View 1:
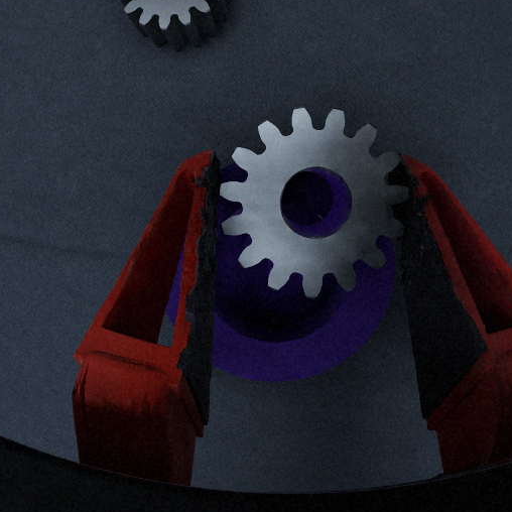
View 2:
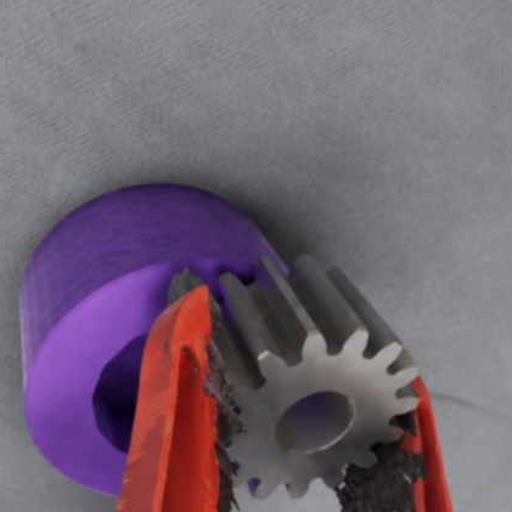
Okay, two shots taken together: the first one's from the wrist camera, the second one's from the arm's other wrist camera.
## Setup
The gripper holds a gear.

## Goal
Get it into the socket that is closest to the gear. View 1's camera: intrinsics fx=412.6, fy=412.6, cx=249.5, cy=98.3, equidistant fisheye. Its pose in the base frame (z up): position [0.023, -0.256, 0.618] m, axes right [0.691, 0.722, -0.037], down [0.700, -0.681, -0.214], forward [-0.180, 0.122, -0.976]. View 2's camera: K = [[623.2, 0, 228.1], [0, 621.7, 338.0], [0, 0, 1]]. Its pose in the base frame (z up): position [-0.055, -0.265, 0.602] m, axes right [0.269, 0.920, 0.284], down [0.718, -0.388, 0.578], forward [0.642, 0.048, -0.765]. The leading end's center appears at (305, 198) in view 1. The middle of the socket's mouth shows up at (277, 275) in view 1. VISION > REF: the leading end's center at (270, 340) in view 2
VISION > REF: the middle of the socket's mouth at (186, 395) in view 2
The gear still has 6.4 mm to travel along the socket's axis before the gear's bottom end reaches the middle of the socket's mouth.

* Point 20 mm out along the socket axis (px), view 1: (279, 292)
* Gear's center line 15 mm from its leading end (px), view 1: (311, 200)
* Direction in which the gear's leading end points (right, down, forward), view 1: [0.05, 0.20, 0.98]
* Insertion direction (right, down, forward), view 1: [0.04, 0.21, 0.98]
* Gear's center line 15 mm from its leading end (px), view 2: (295, 386)
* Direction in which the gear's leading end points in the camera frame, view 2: [-0.27, -0.59, 0.76]
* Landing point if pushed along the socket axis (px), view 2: (260, 324)
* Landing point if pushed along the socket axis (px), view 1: (303, 197)

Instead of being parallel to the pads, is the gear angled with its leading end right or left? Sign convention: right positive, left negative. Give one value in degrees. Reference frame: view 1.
-1

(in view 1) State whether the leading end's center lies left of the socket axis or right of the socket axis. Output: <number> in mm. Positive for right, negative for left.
7.7

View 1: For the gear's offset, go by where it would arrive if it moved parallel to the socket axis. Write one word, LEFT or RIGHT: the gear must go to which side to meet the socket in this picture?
LEFT

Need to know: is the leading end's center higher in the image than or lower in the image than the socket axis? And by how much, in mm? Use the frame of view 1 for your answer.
23.0 mm higher

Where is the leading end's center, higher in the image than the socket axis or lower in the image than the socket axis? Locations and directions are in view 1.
Higher

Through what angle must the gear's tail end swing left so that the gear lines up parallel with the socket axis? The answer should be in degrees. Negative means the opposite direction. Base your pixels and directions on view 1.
-1

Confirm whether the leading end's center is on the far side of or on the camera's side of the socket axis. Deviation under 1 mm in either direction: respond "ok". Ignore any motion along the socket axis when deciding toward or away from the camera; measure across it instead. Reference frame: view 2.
Camera's side

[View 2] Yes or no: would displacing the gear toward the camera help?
No
